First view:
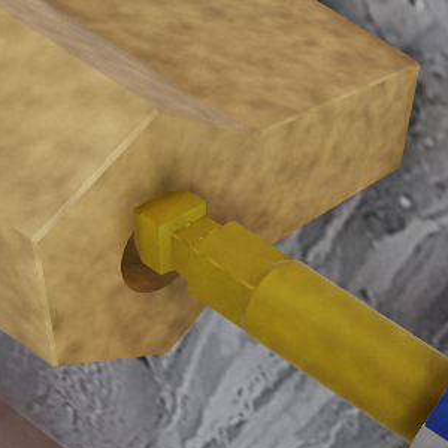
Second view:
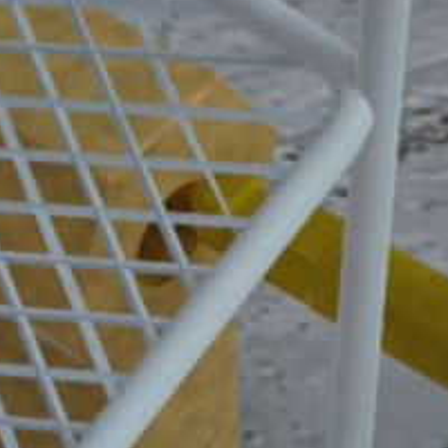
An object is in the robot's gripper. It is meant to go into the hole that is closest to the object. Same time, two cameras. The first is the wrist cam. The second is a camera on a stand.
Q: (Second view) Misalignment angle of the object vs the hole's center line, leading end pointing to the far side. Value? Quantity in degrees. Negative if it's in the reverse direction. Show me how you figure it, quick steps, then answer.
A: Leading end at [205, 193]
30 mm back along its center line: [397, 304]
If it were straight, that would be at [399, 300]
The difference has a component of 0.3 px to the far side
At about 3.26 px/mm, that's 0.3 / 3.26 = 0.1 mm
Its back end leans asin(0.1 / 30) = 0° that way
=> 0
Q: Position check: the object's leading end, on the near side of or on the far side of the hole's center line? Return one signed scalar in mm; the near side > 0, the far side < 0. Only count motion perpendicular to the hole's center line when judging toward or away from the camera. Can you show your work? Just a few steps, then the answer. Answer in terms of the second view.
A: The second view: leading end at [205, 193], hole at [173, 234]
The first view: leading end at [151, 217], hole at [163, 247]
Let g be the gap along the axis, d the offset away from the second view's camera, and s the offset downward in the second view
s ≈ -6.5 mm
In the second view it looks 1.0 mm out along the axis: 0.89 g + 0.45 d = 1.0
In the first view it looks -2.5 mm across the axis (down is positive): -1.0 d + 0.07 s = -2.5
Solving: g = 0.1 mm, d = 2.0 mm
=> -2.0
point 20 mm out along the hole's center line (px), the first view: [274, 322]
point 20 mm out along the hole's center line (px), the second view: [301, 306]
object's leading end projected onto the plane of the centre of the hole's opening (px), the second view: [205, 192]
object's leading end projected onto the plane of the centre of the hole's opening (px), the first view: [150, 216]
